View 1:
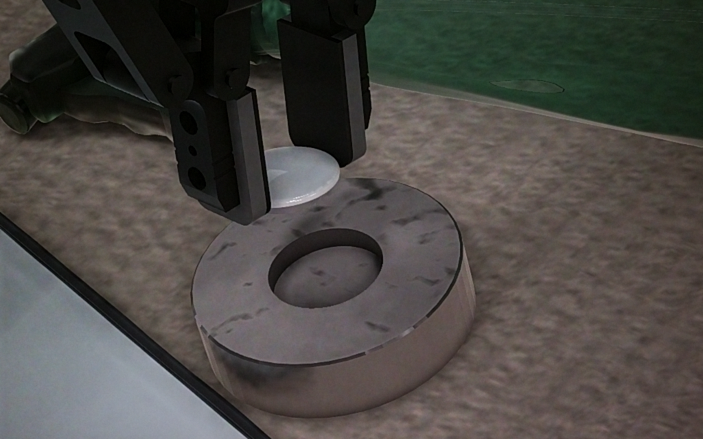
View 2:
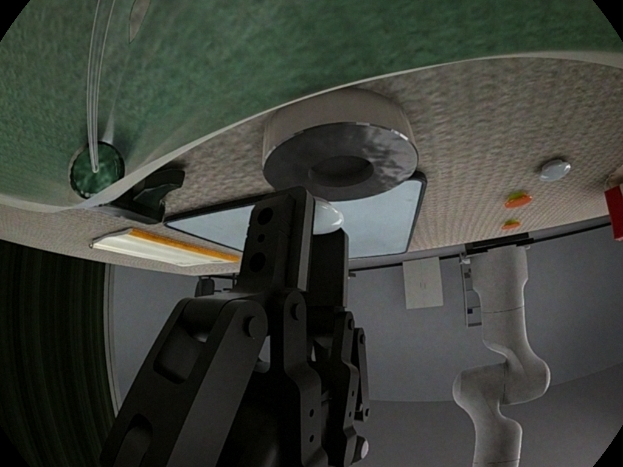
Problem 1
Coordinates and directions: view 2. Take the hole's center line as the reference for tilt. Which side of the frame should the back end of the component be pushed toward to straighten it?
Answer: Right
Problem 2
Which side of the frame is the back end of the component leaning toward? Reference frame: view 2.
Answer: Left
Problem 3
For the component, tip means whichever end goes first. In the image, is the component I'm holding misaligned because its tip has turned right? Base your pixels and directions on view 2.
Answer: Yes
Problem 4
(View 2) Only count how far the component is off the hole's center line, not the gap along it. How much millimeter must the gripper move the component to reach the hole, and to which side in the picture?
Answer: 15 mm to the right
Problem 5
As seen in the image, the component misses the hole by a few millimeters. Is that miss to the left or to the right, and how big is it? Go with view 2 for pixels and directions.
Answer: To the left, 15 mm
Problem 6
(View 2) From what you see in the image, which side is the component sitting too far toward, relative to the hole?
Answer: The left
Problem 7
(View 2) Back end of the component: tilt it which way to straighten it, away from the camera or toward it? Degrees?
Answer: Away from the camera, 9°
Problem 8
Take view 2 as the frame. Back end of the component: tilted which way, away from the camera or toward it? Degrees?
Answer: Toward the camera, 9°
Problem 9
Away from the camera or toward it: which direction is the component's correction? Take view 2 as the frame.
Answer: Toward the camera.
